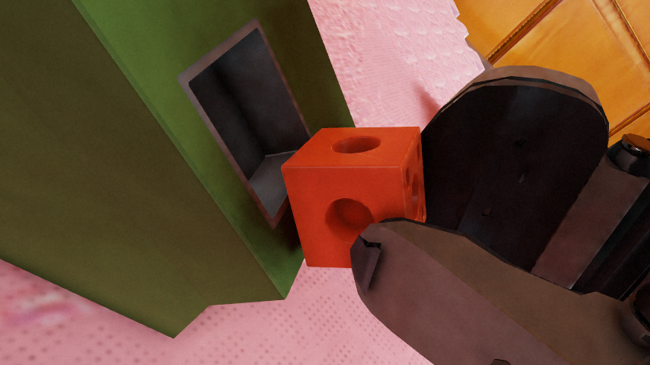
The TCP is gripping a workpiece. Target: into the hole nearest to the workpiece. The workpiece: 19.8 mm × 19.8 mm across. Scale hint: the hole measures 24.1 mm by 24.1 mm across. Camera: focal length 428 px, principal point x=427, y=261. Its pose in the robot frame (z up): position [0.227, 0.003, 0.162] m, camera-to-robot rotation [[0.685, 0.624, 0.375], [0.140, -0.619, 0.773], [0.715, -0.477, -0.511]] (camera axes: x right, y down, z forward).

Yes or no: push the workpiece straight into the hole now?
No. Swing the workpiece's tail end 8° up in the image and 4° towards the camera, pivoting on its leading end. Roll it 10° counterclockwise, as seen from its tail end. Move the workpiece 13.9 mm up in the image and 4.2 mm towards the camera. Then guide it straight in.

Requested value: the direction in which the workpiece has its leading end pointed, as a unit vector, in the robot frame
[-0.64, -0.01, -0.77]

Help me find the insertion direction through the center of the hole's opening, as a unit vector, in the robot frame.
[-0.51, 0.00, -0.86]

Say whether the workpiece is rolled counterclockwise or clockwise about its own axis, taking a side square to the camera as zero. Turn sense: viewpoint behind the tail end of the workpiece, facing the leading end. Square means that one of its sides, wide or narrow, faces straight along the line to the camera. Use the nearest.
Counterclockwise

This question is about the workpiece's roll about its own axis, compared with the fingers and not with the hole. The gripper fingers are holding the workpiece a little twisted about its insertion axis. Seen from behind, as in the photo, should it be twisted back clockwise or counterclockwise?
Counterclockwise

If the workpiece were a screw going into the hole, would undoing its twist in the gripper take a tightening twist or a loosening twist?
It would take a loosening twist of 7 degrees.

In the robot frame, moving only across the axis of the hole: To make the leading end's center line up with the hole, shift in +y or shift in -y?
+y

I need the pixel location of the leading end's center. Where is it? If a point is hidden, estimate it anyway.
x=313, y=195

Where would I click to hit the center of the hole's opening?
x=264, y=123

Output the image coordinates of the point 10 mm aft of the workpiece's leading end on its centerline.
x=364, y=195

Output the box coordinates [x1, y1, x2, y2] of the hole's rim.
[187, 26, 314, 220]

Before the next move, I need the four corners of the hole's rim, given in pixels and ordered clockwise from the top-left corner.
x=187, y=83, x=257, y=26, x=314, y=148, x=272, y=220

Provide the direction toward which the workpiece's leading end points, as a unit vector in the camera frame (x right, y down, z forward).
[-0.99, -0.03, 0.14]

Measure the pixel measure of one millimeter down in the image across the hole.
6.1

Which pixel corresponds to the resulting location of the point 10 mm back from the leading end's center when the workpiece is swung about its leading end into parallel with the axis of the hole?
x=362, y=188

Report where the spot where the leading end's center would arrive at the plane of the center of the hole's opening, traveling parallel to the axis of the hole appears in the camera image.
x=296, y=198
